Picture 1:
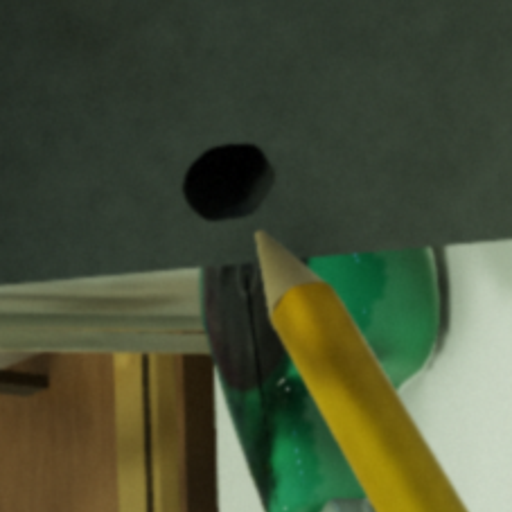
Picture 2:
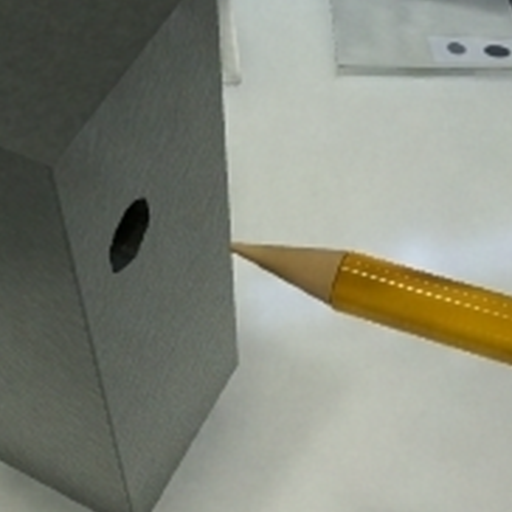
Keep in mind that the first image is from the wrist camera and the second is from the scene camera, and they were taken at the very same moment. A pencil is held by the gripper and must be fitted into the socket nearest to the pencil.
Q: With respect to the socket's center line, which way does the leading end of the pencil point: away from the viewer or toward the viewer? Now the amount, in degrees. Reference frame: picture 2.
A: toward, 1°

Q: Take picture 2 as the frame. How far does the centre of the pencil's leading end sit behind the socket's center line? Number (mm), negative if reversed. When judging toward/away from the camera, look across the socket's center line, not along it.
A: 0.3

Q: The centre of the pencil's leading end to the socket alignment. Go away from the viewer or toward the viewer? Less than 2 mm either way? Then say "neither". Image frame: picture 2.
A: neither
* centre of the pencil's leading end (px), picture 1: x=259, y=232
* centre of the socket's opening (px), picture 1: x=230, y=183
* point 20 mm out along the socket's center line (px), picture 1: x=296, y=298
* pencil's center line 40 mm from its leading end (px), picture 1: x=407, y=486
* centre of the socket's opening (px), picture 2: x=129, y=235
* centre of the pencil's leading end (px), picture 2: x=229, y=246
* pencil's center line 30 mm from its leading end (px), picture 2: x=483, y=322
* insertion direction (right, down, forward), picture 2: [-0.82, -0.32, 0.47]
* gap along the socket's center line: 12.7 mm
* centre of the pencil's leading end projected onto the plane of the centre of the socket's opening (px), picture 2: x=140, y=211
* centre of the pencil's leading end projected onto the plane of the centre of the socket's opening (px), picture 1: x=218, y=160
